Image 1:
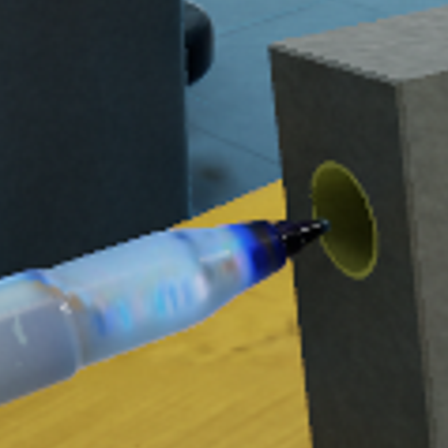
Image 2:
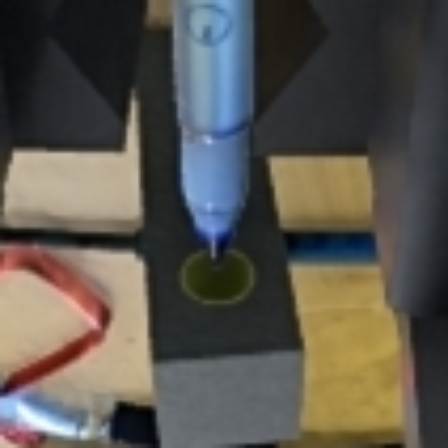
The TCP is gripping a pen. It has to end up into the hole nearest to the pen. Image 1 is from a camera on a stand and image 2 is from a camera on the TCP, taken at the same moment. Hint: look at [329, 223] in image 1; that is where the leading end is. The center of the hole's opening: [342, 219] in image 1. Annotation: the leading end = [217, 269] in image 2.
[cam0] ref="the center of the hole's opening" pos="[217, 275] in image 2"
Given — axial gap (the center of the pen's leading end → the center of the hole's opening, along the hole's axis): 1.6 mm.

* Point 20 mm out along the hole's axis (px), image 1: [150, 269]
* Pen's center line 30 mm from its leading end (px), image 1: [34, 329]
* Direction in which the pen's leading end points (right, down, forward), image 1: [0.93, -0.26, 0.27]
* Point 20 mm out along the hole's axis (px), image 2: [215, 182]
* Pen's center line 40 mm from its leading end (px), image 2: [215, 41]
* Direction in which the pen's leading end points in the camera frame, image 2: [-0.03, 0.89, 0.45]
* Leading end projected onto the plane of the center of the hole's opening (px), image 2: [217, 275]
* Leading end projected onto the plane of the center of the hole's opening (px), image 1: [343, 219]

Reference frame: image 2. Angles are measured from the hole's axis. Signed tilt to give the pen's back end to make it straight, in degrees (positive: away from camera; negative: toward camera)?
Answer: -6°

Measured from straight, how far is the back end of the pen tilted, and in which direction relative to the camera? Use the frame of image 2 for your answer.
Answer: 6°, away from the camera

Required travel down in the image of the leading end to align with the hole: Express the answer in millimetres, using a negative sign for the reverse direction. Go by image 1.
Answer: 0.0
